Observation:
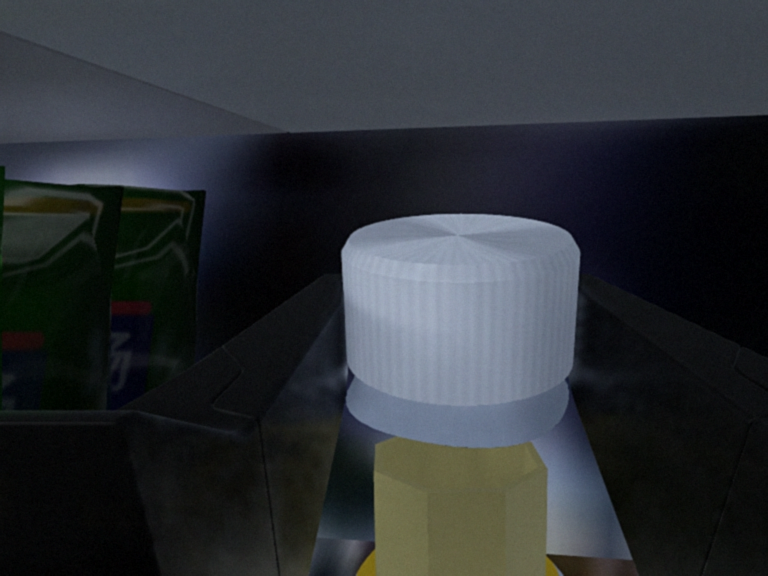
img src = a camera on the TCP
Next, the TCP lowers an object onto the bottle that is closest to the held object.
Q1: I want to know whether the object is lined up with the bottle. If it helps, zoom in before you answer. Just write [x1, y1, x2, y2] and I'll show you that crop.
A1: [260, 186, 650, 576]
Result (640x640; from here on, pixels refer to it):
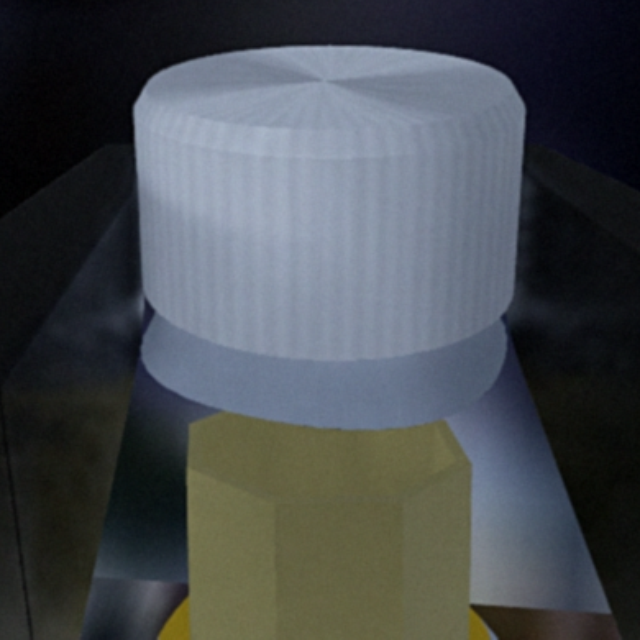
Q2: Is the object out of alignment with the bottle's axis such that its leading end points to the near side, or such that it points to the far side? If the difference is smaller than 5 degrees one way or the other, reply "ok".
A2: Far side
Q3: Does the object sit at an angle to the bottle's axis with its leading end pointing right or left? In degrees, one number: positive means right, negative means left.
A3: -0.5
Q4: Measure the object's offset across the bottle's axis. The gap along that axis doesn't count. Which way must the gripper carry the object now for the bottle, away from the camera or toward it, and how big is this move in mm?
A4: Away from the camera, 3.6 mm.
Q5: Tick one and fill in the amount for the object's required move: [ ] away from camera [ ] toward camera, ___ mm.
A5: Away from camera, 3.6 mm
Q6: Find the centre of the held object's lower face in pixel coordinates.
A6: (323, 331)
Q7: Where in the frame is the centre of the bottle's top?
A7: (323, 442)
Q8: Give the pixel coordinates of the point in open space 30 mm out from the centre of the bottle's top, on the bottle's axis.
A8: (323, 166)
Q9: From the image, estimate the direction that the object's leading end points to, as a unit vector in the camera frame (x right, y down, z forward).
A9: [0.03, 0.95, 0.30]
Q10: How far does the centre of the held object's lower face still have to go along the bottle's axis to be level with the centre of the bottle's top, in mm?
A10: 13.4 mm
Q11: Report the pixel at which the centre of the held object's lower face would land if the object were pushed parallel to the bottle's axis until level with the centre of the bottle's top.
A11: (324, 455)
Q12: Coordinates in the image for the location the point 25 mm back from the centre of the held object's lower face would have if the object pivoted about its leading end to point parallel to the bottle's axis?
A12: (323, 88)
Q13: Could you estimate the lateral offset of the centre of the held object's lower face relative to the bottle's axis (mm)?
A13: 3.6 mm
